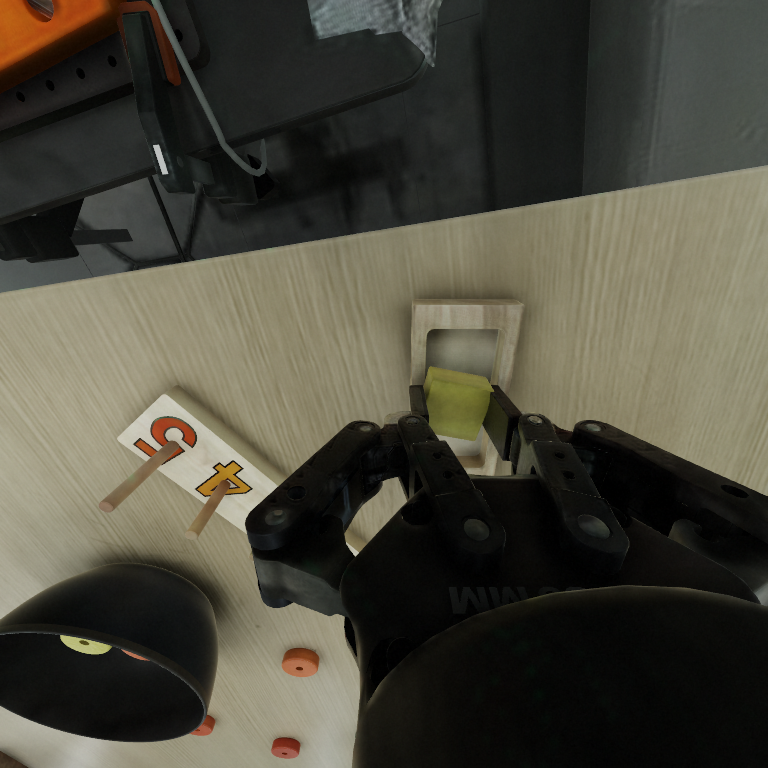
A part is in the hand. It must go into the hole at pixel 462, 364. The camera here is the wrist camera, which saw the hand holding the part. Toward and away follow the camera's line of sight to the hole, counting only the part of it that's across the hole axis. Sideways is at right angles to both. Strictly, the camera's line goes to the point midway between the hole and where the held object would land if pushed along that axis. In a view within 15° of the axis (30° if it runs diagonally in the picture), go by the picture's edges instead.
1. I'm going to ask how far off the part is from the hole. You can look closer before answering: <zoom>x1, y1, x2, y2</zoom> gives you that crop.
<zoom>340, 300, 560, 520</zoom>
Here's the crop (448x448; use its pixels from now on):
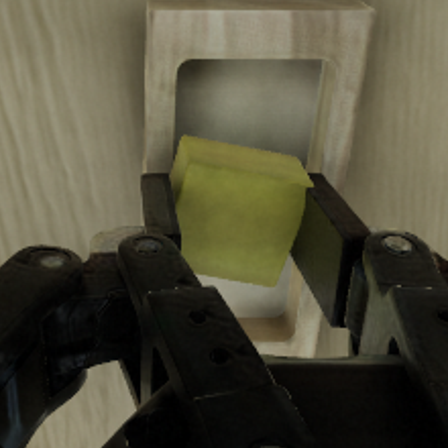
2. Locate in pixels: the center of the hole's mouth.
(249, 131)
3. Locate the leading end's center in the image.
(223, 195)
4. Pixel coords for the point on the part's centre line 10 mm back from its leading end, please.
(229, 214)
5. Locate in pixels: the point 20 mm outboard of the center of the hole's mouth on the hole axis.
(266, 164)
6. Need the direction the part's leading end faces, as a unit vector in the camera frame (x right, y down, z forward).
[0.03, -0.44, 0.90]
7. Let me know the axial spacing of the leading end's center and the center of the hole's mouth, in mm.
3.0
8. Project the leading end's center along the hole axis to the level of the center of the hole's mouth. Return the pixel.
(221, 190)
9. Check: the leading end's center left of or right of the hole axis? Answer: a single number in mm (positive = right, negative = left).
-12.6
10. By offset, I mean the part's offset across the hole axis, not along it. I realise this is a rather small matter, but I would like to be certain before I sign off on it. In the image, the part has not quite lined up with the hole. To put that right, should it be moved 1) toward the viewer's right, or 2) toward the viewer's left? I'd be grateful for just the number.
1
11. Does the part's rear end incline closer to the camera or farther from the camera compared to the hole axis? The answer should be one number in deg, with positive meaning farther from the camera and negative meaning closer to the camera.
0
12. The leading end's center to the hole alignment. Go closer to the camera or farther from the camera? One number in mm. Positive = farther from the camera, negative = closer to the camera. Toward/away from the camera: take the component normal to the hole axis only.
-13.3
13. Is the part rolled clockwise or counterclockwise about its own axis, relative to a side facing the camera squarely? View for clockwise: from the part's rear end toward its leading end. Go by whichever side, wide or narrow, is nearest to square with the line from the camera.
clockwise
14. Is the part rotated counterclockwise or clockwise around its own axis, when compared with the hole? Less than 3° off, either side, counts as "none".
clockwise
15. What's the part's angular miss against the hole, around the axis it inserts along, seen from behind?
11 degrees clockwise
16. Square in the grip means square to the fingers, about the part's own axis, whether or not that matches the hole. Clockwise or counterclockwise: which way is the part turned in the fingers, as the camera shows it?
clockwise
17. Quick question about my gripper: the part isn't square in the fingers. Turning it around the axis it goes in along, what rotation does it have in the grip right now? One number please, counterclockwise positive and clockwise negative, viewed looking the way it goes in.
-12°
